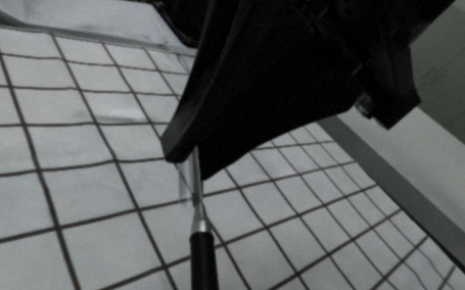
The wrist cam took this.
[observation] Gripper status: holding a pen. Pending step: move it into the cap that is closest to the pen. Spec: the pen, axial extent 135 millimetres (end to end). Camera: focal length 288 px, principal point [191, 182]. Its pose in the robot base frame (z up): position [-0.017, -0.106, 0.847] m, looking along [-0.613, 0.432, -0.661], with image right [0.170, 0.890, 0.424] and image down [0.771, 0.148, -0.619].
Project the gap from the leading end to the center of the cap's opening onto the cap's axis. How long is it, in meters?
0.007 m
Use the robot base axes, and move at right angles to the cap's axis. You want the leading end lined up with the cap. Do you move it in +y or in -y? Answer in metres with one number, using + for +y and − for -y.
-0.001
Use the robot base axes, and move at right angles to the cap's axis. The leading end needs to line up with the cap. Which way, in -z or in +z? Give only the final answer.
-z
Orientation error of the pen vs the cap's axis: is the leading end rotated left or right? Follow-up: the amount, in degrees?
Right, 1 degree
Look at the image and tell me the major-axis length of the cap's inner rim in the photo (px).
22 px
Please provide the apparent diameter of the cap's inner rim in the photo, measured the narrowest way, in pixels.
14 px
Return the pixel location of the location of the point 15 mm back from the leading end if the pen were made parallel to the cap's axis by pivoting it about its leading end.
[202, 239]
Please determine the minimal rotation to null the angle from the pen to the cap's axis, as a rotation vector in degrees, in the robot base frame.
[0, 4, 3]
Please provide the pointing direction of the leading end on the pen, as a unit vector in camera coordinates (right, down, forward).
[-0.03, -0.69, 0.73]
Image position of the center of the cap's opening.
[190, 200]
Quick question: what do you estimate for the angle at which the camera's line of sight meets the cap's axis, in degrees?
51 degrees
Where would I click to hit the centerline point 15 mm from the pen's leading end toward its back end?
[201, 237]
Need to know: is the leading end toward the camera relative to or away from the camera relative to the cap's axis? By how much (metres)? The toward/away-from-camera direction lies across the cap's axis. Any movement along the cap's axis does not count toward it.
Toward, 0.005 m
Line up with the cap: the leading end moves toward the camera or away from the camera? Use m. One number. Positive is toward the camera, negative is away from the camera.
-0.005
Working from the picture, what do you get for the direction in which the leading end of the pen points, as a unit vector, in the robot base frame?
[-0.98, 0.19, -0.07]
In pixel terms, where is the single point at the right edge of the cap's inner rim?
[201, 199]
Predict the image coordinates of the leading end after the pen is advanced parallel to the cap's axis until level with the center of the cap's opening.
[198, 191]
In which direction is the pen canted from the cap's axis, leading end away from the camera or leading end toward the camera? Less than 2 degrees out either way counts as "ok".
Away
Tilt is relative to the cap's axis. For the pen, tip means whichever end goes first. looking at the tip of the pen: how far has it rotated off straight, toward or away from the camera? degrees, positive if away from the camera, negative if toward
+5°
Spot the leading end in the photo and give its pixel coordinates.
[199, 205]
